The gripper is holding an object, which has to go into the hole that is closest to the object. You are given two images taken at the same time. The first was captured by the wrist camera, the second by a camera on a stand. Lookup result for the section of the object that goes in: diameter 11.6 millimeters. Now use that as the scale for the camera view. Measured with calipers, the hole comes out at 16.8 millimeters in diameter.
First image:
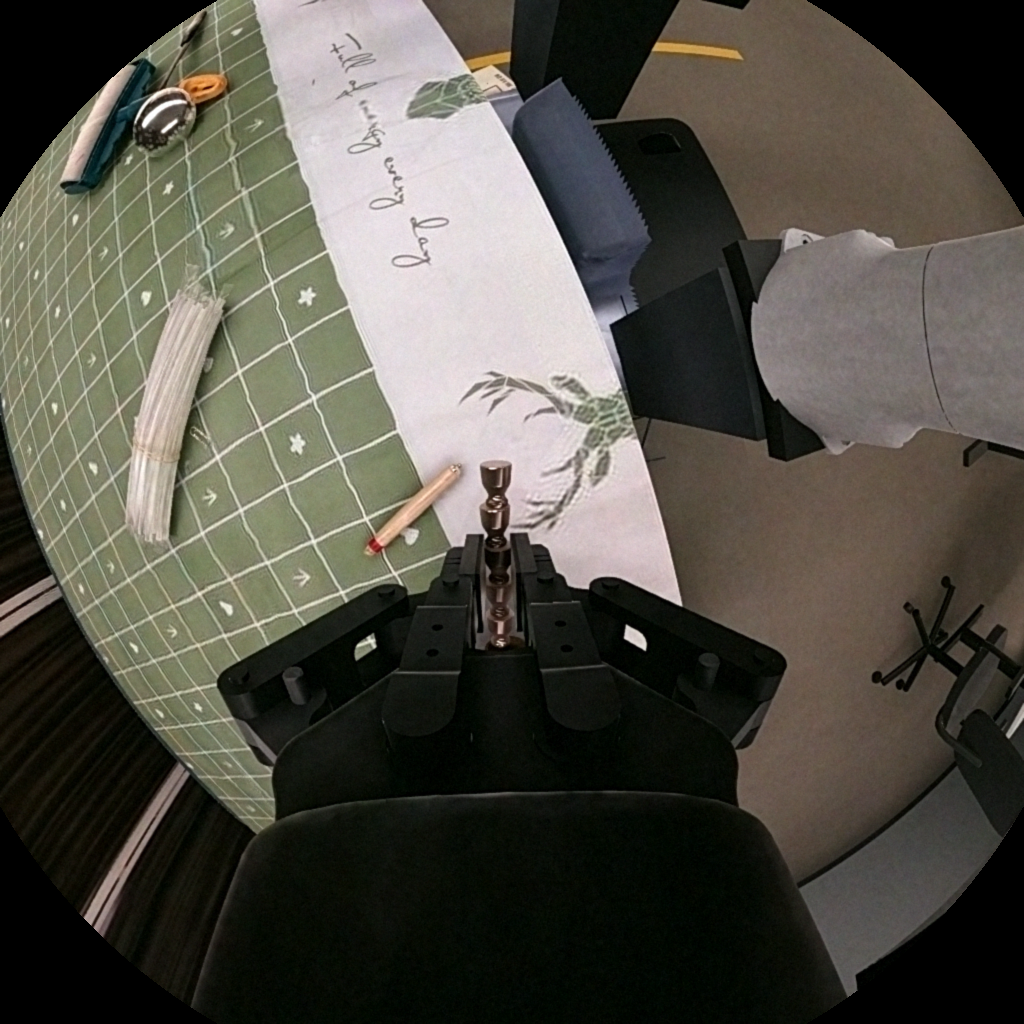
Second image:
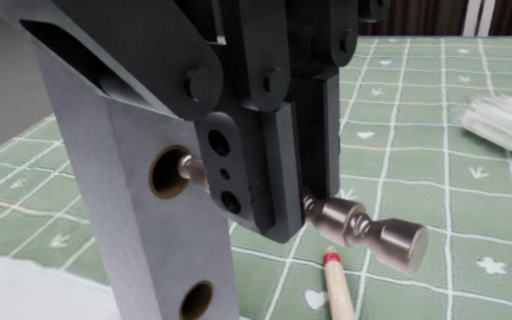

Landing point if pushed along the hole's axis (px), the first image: (501, 652)
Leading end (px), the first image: (500, 642)
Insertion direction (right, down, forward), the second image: [-0.77, -0.27, 0.58]
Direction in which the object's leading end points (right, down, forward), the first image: [0.02, 0.94, 0.34]
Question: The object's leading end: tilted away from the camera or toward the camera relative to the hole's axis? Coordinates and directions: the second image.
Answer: Away
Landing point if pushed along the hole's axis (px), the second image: (175, 160)
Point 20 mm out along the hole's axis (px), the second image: (212, 190)
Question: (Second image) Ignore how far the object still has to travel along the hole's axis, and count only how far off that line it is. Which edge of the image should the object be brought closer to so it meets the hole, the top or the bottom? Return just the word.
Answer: bottom
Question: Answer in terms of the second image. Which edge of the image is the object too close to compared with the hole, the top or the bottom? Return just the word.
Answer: top
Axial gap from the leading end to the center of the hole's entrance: 6 mm
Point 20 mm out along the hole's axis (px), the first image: (504, 610)
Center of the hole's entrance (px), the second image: (172, 172)
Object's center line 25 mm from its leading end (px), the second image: (239, 184)
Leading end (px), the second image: (186, 165)
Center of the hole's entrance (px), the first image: (506, 647)
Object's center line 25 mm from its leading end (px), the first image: (498, 594)
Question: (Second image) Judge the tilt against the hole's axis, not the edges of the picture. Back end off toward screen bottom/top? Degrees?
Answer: Toward screen top, 1.8°
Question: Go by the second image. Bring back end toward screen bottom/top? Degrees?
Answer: Toward screen bottom, 1.8°
